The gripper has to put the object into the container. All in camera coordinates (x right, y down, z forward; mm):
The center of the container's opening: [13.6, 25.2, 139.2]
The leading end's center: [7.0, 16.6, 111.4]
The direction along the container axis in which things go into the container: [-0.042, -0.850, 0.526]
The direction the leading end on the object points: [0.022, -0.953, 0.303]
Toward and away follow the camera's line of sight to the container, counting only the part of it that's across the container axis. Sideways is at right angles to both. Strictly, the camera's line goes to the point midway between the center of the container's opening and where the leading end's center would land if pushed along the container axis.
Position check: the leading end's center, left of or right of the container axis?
left
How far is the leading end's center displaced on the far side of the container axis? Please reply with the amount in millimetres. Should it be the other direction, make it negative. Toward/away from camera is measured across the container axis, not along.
-28.7
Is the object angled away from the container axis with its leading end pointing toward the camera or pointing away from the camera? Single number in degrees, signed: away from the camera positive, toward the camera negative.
-14
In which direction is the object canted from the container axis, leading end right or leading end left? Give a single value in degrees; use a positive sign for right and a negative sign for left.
+5
